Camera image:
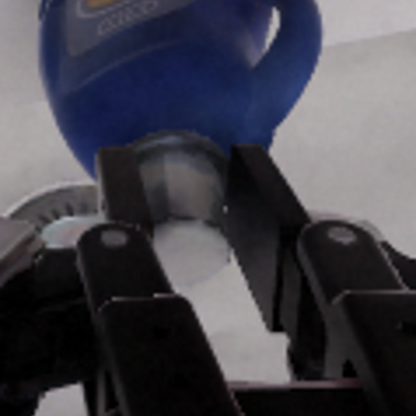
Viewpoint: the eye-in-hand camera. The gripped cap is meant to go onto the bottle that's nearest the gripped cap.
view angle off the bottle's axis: 40°
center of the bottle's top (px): (177, 168)
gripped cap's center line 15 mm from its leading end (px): (177, 223)
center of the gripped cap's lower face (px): (171, 175)
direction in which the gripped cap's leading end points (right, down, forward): [0.04, -0.58, 0.82]

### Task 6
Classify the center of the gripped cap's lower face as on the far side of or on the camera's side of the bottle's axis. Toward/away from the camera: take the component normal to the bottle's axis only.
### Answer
camera's side

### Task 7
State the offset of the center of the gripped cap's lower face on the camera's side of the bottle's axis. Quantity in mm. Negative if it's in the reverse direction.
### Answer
1.9
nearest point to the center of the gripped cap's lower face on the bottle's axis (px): (180, 181)

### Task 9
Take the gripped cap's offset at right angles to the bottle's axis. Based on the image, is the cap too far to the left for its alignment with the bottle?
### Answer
Yes
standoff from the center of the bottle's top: 4.4 mm
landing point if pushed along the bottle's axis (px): (169, 163)
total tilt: 1°
